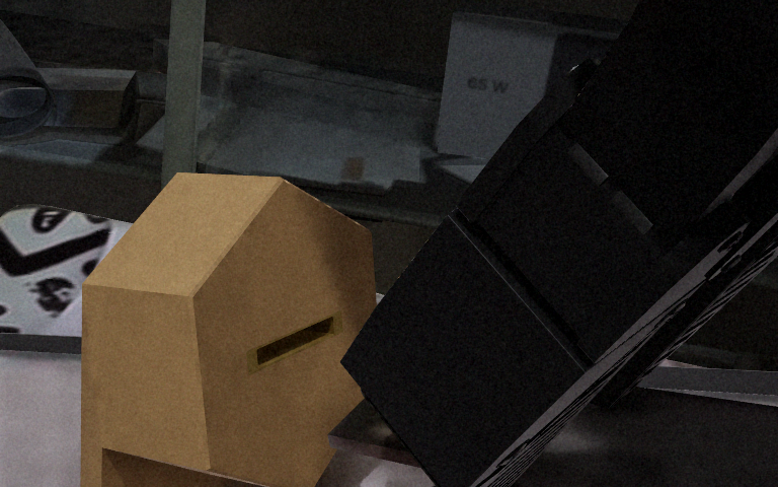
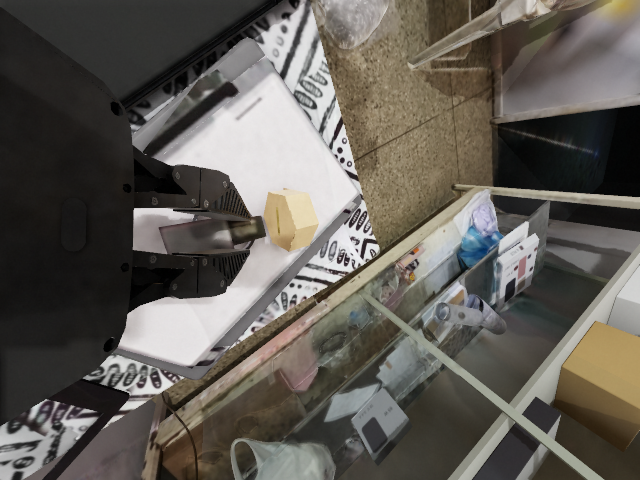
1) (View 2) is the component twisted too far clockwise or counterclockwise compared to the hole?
counterclockwise
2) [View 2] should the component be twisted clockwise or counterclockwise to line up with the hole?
clockwise
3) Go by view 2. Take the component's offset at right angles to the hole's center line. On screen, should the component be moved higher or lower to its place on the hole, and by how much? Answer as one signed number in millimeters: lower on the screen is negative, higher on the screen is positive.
+1.0 mm
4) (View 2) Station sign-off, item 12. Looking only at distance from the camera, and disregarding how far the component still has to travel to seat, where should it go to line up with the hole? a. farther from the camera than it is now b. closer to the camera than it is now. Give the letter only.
b
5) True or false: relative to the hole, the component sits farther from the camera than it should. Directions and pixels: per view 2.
True
